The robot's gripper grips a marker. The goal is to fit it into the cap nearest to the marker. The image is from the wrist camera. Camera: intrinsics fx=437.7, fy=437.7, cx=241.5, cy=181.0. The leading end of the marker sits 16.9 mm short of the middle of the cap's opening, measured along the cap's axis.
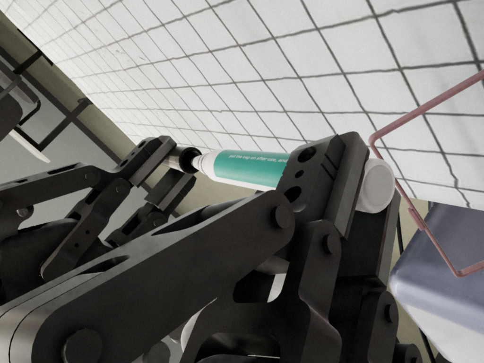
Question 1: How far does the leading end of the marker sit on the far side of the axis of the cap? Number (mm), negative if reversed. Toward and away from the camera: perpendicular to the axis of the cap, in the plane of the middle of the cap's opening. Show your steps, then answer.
Leading end at (191, 161), cap at (191, 160)
Gap along the axis ≈ 16.9 mm
Pushed straight in, it lands at (179, 159)
Its miss has a component of 12.2 px towards the camera
Scale that way ≈ 1.55 px/mm
Offset = 12.2 / 1.55 = 7.9 mm
Answer: -7.9
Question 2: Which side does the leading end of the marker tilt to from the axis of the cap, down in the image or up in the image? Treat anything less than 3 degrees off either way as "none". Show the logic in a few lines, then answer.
Leading end at (191, 161)
50 mm back along its center line: (238, 167)
If it were straight, that would be at (238, 171)
The difference has a component of 3.1 px up in the image
At about 2.2 px/mm, that's 3.1 / 2.2 = 1.4 mm
Its back end leans asin(1.4 / 50) = 2° that way, so its leading end points down in the image
Answer: none
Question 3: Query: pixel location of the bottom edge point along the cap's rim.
(189, 171)
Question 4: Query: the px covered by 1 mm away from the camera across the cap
1.5
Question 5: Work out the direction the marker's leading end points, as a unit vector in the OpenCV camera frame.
[-0.52, -0.09, 0.85]
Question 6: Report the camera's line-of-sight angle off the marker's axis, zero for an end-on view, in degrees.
25
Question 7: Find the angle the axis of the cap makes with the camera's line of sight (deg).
26
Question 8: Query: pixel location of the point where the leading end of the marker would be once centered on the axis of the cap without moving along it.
(204, 163)
